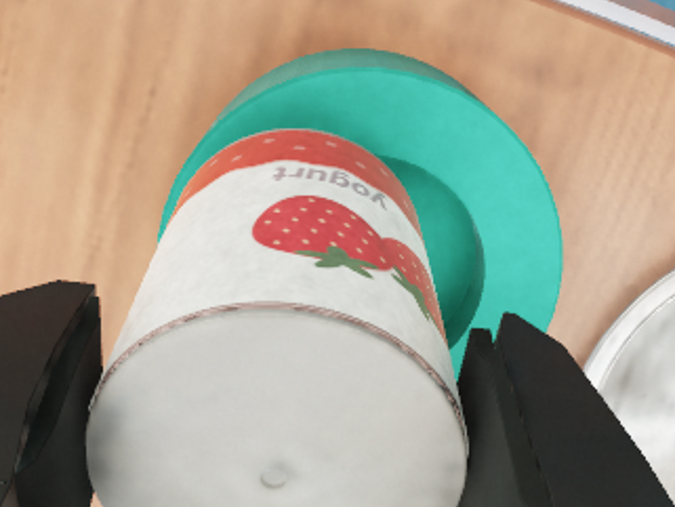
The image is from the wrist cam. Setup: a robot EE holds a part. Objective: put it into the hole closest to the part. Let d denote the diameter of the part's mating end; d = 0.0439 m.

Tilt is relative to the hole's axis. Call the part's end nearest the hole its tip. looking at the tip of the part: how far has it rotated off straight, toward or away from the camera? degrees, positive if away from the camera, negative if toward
-7°

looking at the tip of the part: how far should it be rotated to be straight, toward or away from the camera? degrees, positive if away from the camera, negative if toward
+7°

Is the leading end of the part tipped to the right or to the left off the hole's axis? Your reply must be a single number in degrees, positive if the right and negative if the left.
0

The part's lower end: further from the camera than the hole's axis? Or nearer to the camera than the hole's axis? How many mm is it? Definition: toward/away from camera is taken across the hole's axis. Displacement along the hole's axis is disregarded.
Nearer, 8 mm

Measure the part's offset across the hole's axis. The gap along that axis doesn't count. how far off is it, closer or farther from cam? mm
closer, 8 mm

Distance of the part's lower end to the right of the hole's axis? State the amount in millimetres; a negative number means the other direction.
-12

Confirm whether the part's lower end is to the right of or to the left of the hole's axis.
Left

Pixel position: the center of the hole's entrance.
(361, 276)

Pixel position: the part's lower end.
(295, 244)

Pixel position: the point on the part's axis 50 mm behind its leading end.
(278, 423)

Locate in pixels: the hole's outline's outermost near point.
(362, 153)

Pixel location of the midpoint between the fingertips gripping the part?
(282, 382)

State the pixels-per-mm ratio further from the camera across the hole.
5.0

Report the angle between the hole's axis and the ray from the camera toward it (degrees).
22°

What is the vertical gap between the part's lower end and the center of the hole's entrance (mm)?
6 mm

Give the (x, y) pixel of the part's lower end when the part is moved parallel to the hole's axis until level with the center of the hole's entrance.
(296, 234)
